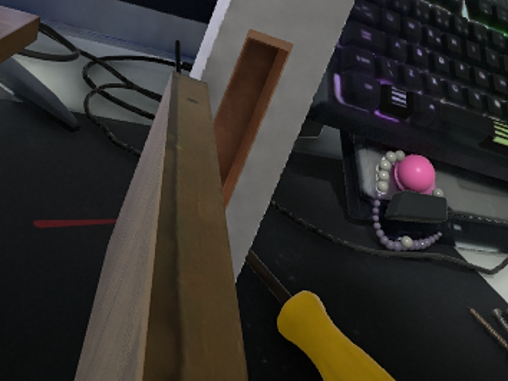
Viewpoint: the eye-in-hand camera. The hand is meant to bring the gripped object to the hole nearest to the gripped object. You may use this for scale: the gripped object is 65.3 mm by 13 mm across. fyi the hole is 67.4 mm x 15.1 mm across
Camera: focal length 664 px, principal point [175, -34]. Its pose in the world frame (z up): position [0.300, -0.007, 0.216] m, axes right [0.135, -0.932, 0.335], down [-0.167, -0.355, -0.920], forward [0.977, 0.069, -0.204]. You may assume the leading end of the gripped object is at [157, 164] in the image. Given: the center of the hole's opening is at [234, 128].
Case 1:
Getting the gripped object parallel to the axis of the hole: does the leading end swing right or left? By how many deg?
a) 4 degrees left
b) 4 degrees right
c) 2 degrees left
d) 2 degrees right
d
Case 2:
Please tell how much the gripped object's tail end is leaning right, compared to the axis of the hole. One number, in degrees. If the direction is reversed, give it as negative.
2
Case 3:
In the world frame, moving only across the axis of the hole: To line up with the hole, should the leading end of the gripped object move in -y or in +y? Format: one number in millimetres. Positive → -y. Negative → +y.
22.6
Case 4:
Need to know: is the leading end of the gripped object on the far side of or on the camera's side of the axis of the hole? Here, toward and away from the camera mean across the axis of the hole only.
Far side
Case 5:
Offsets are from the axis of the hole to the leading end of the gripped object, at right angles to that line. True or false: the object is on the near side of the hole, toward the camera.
False
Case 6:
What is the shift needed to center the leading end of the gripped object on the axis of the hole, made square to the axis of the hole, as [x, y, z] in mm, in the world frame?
[2.1, -22.6, 16.4]
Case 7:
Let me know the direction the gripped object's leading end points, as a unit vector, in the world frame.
[0.99, 0.07, -0.15]
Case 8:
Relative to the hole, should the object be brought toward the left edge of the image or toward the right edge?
It should be brought toward the right edge.
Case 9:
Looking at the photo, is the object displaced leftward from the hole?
Yes
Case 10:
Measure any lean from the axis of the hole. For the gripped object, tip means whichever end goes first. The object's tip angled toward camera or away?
away
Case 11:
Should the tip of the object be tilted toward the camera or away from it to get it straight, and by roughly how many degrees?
Toward the camera, 8°
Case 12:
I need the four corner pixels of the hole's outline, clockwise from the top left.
[248, 37], [289, 51], [222, 215], [183, 201]
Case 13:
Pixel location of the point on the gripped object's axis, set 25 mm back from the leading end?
[154, 193]
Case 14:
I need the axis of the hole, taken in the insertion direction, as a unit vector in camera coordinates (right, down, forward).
[0.05, -0.20, 0.98]
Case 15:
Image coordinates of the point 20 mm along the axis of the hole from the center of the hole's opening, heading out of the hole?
[237, 155]
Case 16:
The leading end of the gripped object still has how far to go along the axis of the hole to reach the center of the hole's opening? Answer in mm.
13.0 mm
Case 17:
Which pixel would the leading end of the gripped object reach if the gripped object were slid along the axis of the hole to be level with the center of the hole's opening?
[160, 147]
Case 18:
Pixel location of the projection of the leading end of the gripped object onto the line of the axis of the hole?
[236, 145]
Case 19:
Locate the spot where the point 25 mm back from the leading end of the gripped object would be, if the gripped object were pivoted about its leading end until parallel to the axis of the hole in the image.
[151, 204]
